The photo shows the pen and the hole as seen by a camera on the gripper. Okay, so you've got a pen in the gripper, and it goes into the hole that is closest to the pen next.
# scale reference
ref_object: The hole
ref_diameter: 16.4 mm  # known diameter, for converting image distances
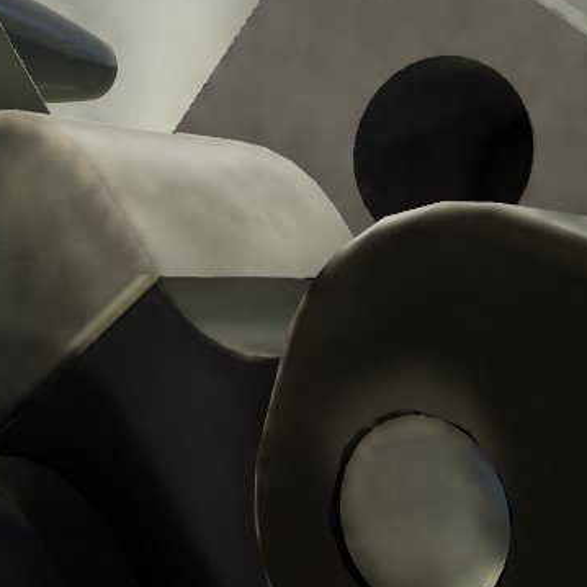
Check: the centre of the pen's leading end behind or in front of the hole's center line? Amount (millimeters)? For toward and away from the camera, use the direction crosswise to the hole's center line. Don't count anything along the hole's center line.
behind, 11.2 mm
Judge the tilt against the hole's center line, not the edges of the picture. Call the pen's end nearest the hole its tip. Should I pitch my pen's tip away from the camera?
Yes.
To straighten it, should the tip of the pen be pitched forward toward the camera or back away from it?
The tip should be pitched back away from the camera.
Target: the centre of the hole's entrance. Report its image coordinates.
[440, 151]
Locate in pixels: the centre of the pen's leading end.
[99, 71]
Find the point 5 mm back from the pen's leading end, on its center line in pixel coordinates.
[50, 58]
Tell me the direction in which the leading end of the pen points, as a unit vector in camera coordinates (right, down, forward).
[0.62, 0.18, 0.76]
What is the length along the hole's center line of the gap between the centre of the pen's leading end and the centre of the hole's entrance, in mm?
32.1 mm
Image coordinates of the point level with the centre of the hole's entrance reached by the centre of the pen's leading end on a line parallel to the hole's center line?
[323, 139]
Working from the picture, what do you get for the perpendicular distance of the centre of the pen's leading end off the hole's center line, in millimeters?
11.3 mm
